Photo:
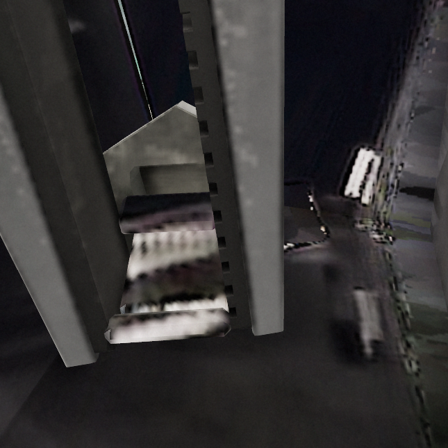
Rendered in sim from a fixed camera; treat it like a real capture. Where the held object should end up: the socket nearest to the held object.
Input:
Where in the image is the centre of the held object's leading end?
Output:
(175,212)
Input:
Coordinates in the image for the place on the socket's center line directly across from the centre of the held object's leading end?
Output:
(178,212)
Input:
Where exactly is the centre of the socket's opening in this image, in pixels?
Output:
(181,196)
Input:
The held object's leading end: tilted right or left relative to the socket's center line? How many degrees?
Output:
Right, 0.1°
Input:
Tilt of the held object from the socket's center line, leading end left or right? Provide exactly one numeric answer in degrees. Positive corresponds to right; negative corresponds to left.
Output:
+0.1
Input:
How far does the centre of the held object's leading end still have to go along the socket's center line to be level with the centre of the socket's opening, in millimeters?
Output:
Can't tell exactly from nearly end-on: probably 8 to 19 mm. A look from the side would settle it.
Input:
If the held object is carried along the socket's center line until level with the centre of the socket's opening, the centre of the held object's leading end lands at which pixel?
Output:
(178,196)
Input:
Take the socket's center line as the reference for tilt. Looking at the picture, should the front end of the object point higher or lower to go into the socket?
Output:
lower
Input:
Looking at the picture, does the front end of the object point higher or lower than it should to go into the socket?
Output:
higher
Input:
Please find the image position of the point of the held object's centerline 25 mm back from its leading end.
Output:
(167,324)
